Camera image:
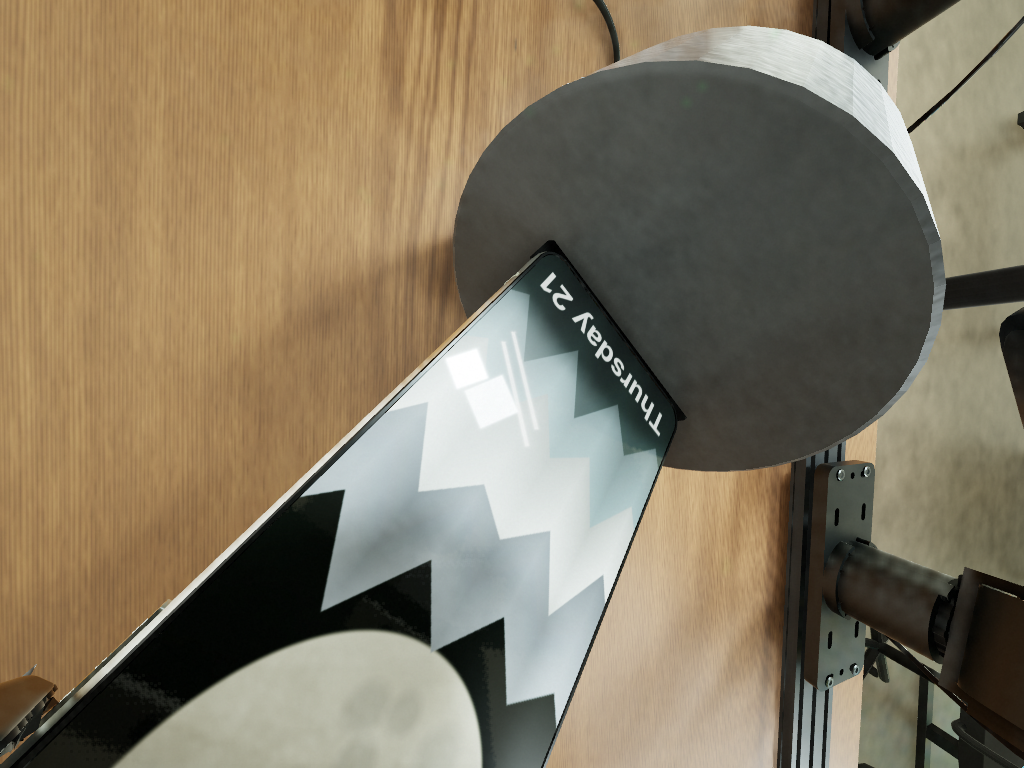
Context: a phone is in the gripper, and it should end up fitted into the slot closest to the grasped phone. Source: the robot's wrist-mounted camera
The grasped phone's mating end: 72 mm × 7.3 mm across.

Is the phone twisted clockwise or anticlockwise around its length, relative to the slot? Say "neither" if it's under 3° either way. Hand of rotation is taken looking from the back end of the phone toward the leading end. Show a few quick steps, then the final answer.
Across its leading end, its midline runs from (553, 255) to (669, 410)
Matched to the slot, that would run from (551, 256) to (670, 410)
So it's rolled about 1° clockwise
Answer: neither
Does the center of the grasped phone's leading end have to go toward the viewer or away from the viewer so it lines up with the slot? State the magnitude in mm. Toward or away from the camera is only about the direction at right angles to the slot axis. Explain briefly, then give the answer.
Leading end at (615, 339), slot at (611, 342)
Gap along the axis ≈ 2.4 mm
Pushed straight in, it lands at (618, 334)
Its miss has a component of 10.1 px toward the viewer
Scale that way ≈ 2.33 px/mm
Offset = 10.1 / 2.33 = 4.3 mm
Answer: Away, 4.3 mm
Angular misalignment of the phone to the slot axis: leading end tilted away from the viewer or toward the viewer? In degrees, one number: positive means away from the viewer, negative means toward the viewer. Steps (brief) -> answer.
If it were straight, the phone would be seen about 43° from end-on
It's seen about 44° from end-on
Its back end leans 44 - 43 = 1° away from the viewer, so its leading end points toward the viewer
Answer: -1
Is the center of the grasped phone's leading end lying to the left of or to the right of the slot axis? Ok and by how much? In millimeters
Right, 0.5 mm
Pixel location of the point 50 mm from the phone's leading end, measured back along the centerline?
(536, 465)
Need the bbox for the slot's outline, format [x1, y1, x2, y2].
[528, 237, 688, 423]
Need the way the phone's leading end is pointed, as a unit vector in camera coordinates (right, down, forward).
[0.54, -0.68, 0.50]
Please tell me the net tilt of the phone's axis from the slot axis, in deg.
1°
